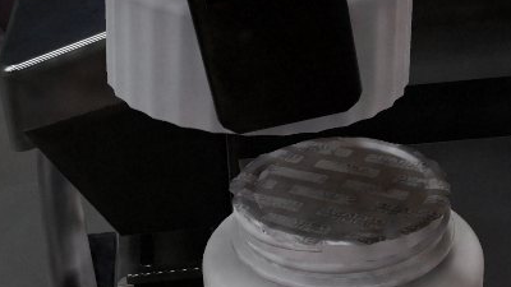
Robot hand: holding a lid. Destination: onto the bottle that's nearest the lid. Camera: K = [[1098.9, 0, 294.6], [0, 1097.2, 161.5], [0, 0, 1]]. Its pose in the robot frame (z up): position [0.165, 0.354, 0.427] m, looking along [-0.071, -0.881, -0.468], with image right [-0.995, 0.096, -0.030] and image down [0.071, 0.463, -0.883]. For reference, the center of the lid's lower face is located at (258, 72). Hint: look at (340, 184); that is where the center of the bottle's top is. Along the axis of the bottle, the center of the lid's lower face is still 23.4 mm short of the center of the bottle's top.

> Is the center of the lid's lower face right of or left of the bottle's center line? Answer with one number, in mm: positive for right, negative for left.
-13.8
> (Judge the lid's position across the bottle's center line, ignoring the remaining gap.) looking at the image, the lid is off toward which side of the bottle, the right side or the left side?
the left side
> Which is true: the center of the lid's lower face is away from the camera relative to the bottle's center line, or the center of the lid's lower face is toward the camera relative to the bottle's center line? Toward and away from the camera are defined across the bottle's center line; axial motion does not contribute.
toward
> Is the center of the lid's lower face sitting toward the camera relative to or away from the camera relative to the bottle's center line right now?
toward
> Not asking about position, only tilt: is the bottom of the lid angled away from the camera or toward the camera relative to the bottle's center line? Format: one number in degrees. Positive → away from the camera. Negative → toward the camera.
-1
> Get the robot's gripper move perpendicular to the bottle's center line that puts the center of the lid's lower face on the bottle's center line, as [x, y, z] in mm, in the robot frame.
[-13.9, -0.2, 0.0]
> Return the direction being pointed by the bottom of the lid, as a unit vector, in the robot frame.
[0.06, 0.01, -1.00]
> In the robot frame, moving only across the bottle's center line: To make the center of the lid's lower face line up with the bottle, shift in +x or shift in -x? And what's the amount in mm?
-x, 13.9 mm
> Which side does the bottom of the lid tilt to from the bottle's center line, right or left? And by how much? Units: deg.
left, 3°
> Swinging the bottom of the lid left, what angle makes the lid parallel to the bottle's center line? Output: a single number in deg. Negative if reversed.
-3
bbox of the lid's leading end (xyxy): [107, 21, 408, 136]
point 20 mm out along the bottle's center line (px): (338, 84)
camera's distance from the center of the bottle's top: 20.1 cm
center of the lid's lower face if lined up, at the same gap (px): (338, 66)
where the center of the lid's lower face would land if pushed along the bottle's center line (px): (264, 190)
